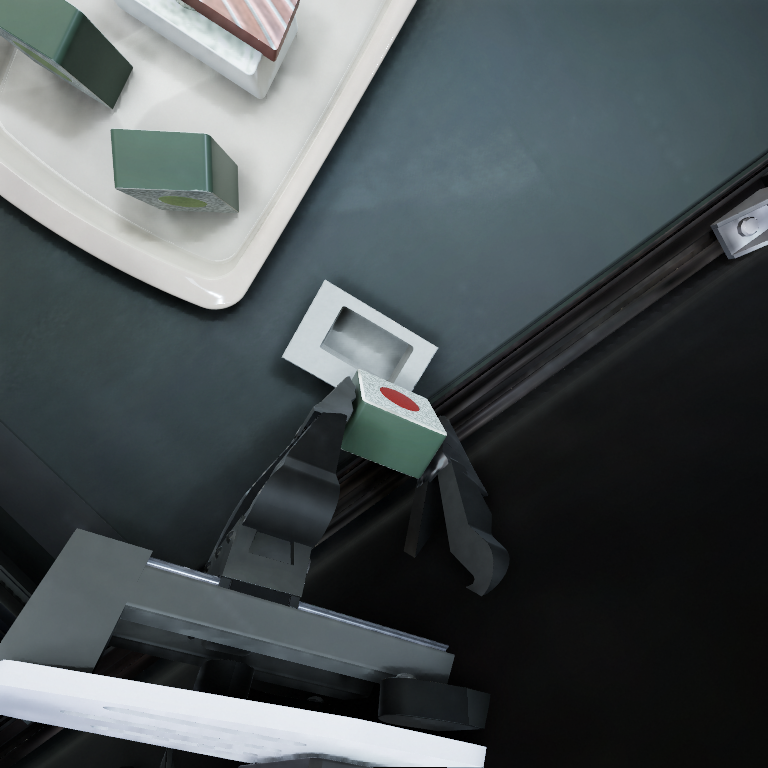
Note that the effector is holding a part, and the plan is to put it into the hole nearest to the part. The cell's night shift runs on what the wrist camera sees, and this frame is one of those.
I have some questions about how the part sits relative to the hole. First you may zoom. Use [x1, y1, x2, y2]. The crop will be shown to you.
[200, 220, 520, 540]
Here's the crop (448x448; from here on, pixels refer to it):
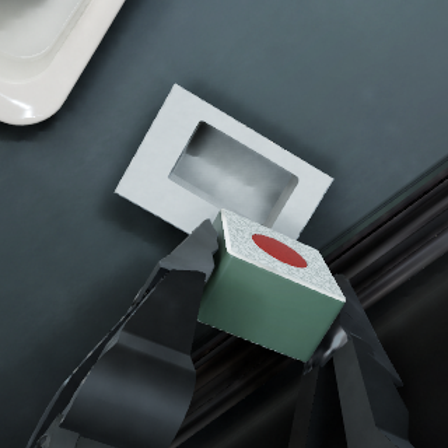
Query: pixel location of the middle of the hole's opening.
(234, 178)
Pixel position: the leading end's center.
(256, 254)
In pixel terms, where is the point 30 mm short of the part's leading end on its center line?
(269, 298)
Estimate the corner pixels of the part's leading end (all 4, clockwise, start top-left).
(220, 205), (319, 249), (289, 298), (192, 258)
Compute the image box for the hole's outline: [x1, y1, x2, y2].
[166, 118, 301, 236]
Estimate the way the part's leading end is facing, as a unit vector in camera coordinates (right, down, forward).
[-0.12, -0.38, 0.92]
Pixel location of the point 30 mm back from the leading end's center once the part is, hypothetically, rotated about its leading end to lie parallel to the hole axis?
(262, 277)
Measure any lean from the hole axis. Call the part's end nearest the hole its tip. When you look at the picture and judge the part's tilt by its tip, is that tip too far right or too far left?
The tip is too far left.
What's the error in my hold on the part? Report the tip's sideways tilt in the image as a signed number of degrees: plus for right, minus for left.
-4°
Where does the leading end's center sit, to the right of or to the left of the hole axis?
Right
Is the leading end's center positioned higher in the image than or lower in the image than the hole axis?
Lower
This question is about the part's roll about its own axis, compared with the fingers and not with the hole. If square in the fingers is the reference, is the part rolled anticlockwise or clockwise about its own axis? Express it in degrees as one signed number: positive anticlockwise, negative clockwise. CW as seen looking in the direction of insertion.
3
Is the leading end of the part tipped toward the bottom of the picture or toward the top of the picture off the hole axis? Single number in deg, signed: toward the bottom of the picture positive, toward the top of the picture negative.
-12
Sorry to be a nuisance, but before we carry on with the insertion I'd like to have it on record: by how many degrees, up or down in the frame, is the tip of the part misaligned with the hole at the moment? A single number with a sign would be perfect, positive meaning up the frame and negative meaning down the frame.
+12°
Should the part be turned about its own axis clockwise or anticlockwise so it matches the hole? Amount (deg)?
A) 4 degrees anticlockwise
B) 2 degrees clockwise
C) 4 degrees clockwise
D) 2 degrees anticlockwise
C
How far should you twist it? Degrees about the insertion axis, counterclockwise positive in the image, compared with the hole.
-4
